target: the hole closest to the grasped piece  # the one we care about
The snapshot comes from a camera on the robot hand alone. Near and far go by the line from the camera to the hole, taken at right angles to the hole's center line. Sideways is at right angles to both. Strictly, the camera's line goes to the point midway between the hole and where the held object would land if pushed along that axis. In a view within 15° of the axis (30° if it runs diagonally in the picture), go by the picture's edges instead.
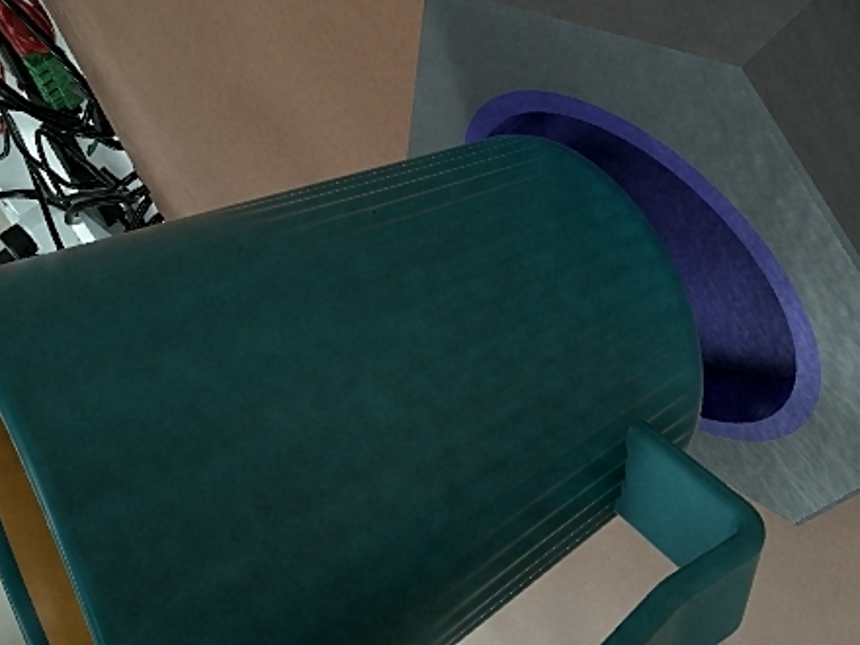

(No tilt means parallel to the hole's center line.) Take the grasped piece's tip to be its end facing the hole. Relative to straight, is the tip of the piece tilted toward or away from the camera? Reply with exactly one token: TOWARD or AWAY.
AWAY
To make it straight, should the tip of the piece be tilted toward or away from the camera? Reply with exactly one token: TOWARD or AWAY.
TOWARD
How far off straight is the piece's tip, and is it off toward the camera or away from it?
13°, away from the camera
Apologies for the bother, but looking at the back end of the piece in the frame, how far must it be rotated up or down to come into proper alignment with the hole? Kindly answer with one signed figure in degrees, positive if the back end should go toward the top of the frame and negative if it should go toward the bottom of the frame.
-15°
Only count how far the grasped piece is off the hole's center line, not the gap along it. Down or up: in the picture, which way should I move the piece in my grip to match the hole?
down
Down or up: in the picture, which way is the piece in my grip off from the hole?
up
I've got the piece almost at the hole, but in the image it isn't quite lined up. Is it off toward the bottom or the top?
top
